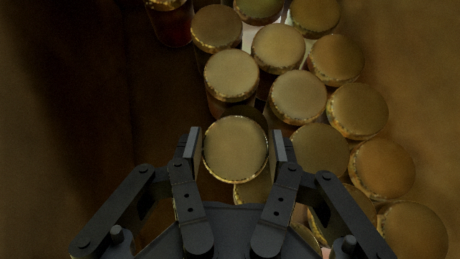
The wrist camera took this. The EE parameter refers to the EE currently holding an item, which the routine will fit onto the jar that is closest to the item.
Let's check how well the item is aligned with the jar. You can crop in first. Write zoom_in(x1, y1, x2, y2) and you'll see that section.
zoom_in(140, 60, 310, 230)
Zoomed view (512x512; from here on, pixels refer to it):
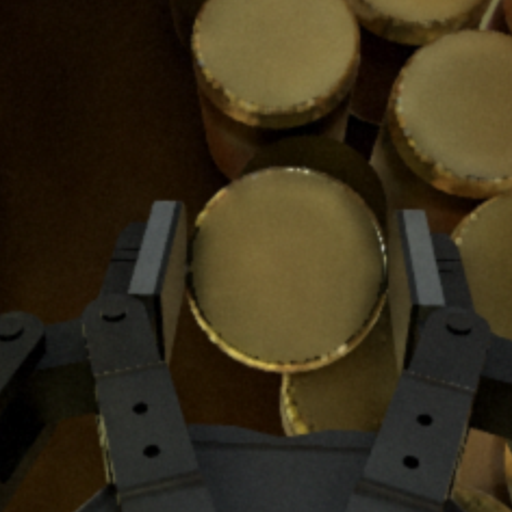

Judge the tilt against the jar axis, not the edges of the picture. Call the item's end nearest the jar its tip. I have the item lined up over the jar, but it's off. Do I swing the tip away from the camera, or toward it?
Toward the camera.

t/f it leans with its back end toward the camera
true

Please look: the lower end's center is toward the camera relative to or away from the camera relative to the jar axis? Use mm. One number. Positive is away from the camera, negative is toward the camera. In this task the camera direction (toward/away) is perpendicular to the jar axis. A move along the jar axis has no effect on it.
-22
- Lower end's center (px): (286, 269)
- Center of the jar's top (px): (309, 206)
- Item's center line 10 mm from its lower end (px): (286, 266)
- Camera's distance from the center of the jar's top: 23.3 cm
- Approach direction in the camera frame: [0.00, 0.31, 0.95]
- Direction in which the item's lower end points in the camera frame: [0.01, 0.16, 0.99]
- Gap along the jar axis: 14 mm
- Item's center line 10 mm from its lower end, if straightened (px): (287, 259)
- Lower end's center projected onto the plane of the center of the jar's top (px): (285, 282)
